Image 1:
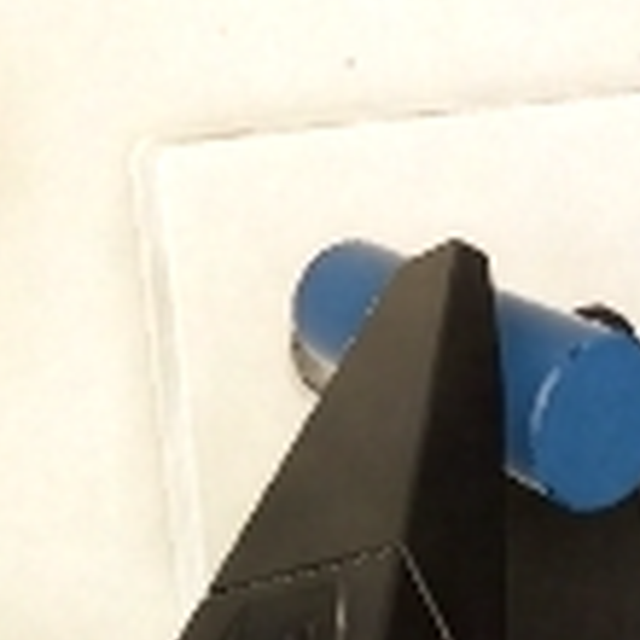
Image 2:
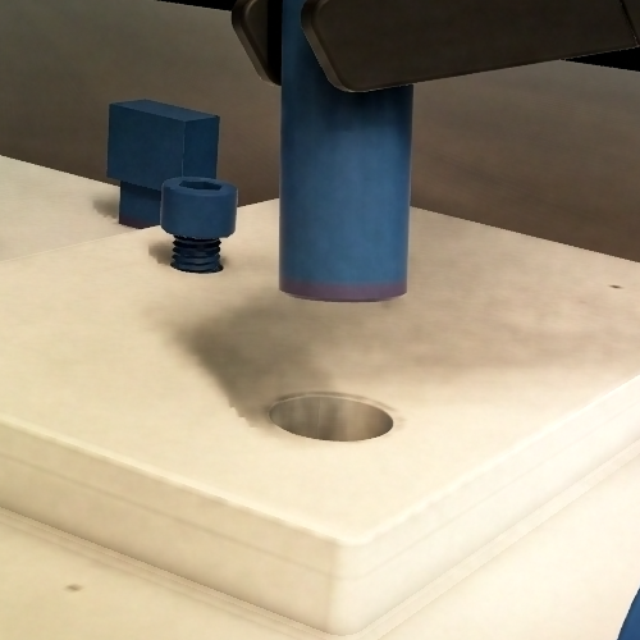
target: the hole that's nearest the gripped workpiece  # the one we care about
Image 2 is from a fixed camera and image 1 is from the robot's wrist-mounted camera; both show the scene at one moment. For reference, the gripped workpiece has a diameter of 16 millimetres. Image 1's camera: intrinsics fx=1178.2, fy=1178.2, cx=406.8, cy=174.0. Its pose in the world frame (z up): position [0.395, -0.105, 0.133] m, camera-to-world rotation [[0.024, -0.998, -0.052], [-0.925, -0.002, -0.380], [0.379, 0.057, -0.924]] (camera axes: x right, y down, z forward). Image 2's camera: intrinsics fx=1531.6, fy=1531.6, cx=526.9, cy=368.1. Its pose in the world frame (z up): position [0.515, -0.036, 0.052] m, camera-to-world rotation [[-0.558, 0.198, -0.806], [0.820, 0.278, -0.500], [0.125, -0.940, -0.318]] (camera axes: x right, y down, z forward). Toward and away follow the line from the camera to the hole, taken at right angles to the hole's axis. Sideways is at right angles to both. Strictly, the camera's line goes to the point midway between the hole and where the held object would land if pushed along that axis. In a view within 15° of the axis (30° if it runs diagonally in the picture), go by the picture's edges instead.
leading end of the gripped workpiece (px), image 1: (349,302)
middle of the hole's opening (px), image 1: (349,342)
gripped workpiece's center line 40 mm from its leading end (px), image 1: (544,394)
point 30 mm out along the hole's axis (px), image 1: (432,389)
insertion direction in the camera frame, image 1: [-0.38, -0.06, 0.92]
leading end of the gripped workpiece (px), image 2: (342,293)
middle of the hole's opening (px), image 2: (331,417)
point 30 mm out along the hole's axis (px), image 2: (351,204)
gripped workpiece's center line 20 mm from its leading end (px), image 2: (346,132)
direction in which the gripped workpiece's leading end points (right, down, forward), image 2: [-0.05, 0.98, 0.19]
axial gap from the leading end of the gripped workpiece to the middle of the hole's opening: 21.4 mm
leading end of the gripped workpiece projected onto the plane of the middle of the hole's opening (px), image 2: (328,450)
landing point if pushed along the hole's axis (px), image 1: (298,278)
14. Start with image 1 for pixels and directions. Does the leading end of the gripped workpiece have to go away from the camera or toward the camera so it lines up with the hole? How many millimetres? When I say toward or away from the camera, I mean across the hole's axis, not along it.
away, 11.3 mm
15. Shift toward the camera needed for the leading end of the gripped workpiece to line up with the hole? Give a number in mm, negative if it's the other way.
-11.3
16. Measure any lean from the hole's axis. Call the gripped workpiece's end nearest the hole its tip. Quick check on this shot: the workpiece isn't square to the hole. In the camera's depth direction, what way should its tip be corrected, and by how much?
Away from the camera, 9°
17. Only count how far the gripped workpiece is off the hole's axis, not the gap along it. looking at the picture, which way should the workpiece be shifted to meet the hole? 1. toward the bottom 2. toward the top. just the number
1
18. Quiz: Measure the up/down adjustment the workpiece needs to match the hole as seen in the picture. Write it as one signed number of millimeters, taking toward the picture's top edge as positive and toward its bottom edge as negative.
-4.7 mm
